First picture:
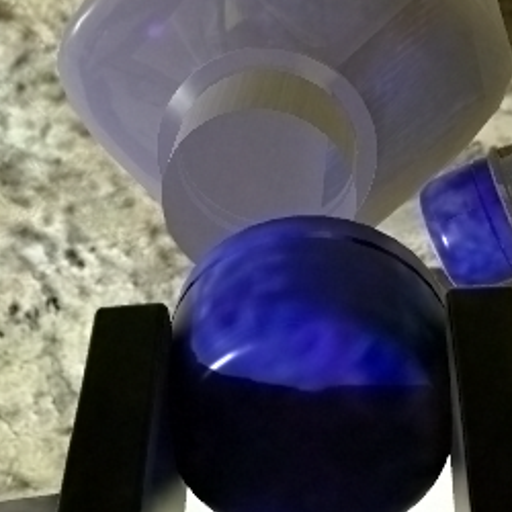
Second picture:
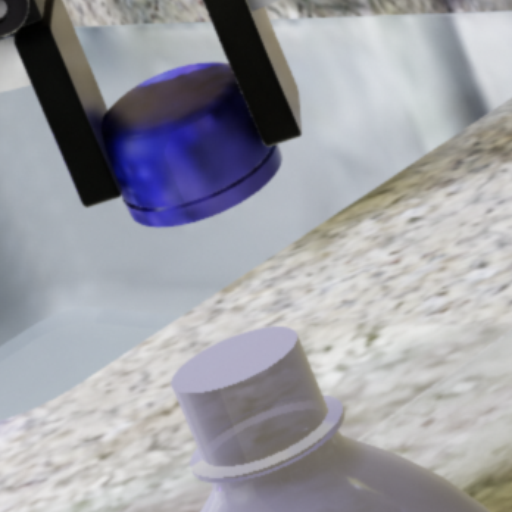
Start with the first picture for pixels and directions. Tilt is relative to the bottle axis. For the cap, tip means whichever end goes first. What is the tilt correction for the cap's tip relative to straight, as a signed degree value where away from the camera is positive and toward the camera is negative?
+6.8°
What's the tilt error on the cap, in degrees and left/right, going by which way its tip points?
2.0° left
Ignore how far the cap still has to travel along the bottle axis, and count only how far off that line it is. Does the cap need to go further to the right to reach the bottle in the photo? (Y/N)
N
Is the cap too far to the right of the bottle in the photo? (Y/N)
Y
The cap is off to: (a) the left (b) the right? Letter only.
b
